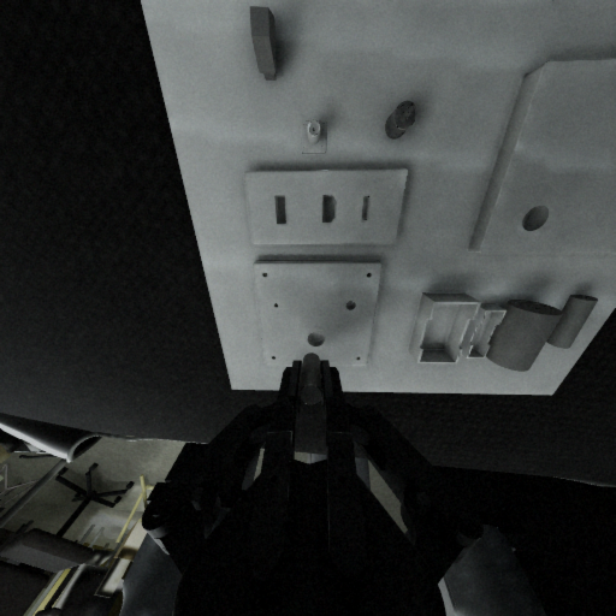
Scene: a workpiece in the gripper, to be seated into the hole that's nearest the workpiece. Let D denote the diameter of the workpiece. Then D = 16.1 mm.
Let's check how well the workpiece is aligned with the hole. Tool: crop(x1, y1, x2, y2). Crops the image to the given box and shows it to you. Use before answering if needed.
crop(220, 310, 360, 450)
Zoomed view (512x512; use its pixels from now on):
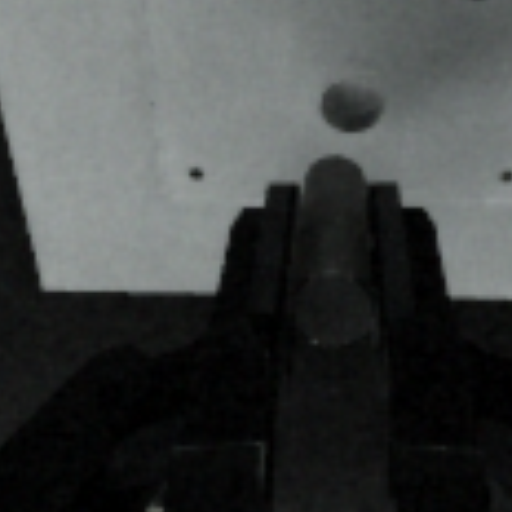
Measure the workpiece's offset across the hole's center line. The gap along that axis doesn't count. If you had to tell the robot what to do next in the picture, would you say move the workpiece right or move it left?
I'd say move it right.
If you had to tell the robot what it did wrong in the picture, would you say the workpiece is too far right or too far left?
I'd say it's too far left.
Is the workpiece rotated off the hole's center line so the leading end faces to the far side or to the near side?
Far side
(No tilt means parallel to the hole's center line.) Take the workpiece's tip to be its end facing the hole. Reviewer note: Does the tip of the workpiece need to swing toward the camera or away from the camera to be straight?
The tip needs to swing 12° toward the camera.
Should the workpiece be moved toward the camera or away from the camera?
toward the camera
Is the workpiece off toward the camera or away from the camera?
away from the camera
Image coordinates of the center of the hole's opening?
[352, 106]
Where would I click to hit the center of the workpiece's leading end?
[334, 184]
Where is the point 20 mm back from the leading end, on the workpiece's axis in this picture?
[333, 226]
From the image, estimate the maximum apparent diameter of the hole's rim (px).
62 px
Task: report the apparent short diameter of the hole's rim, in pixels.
52 px
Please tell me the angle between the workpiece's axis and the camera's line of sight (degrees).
28°
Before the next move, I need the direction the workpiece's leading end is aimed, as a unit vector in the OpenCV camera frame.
[0.03, -0.22, 0.98]
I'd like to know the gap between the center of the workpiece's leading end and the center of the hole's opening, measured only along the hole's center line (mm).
20.8 mm
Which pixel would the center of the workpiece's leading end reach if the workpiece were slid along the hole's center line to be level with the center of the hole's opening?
[335, 134]
